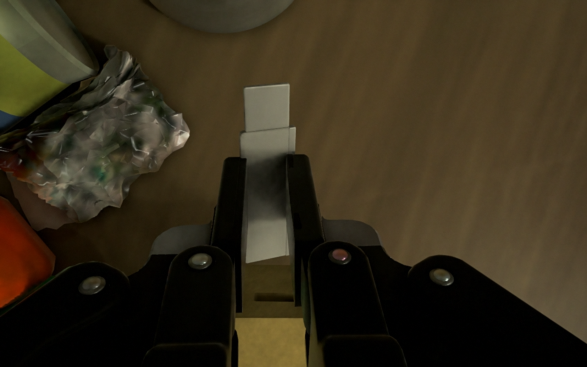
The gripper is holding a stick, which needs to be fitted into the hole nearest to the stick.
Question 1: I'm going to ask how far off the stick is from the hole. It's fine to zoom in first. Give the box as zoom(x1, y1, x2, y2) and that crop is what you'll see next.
zoom(80, 90, 340, 350)
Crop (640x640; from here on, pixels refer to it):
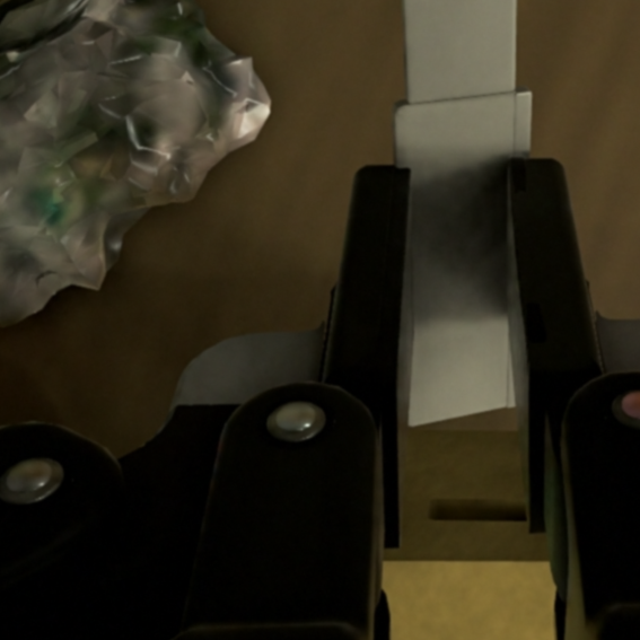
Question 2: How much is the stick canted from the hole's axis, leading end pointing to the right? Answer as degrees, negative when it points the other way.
1
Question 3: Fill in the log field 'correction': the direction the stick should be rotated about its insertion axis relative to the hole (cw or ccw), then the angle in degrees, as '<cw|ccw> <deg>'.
cw 17
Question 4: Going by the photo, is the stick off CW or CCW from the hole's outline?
It's off 17° CCW.
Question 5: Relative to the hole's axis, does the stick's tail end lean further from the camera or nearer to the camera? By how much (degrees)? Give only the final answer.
Nearer, 1 degree
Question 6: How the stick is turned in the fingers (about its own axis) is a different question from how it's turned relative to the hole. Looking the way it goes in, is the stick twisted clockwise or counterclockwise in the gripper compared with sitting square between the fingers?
It's twisted counterclockwise in the gripper.
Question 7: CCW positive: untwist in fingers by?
-16°
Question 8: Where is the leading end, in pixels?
(461, 412)
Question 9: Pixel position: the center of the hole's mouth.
(491, 510)
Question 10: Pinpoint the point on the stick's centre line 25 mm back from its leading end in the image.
(461, 244)
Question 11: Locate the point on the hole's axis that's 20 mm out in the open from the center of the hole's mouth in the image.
(496, 393)
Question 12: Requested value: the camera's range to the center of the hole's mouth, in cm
15.6 cm
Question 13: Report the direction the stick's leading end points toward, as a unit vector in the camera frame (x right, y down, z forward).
[-0.03, 0.86, 0.51]
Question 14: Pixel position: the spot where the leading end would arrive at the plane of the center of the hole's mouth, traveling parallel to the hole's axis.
(460, 512)
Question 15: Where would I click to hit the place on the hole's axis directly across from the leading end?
(495, 410)
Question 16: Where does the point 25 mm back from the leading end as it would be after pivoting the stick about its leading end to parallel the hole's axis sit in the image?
(465, 243)
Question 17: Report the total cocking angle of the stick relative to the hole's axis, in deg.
1 degree
